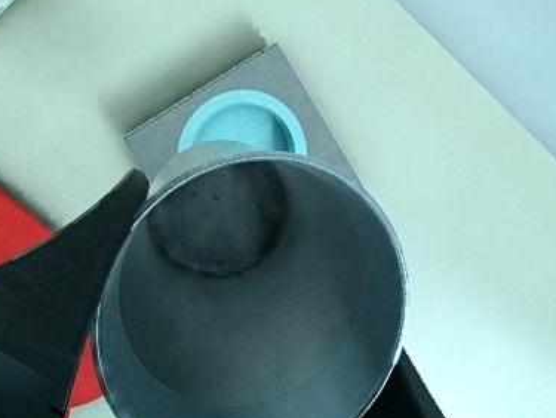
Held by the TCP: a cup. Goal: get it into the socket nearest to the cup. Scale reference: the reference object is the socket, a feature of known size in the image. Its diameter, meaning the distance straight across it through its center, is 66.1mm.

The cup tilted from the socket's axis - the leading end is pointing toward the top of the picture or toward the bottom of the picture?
Up

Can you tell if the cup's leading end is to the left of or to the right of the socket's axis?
Left

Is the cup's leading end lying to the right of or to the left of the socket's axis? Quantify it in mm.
Left, 28.0 mm

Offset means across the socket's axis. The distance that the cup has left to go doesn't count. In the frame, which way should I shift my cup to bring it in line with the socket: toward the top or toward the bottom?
top

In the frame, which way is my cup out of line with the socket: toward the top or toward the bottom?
bottom

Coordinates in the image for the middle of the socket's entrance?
x=244, y=156

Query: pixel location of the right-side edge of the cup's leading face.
x=283, y=205

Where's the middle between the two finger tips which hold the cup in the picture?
x=246, y=264

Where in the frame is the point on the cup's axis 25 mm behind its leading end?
x=227, y=231

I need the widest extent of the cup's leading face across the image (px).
139 px

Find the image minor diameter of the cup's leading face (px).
130 px

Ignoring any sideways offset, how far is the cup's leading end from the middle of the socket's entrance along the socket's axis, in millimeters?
Can't tell exactly from this far: roughly 59 to 85 mm. A closer look would settle it.

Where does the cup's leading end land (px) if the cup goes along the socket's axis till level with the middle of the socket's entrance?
x=198, y=175
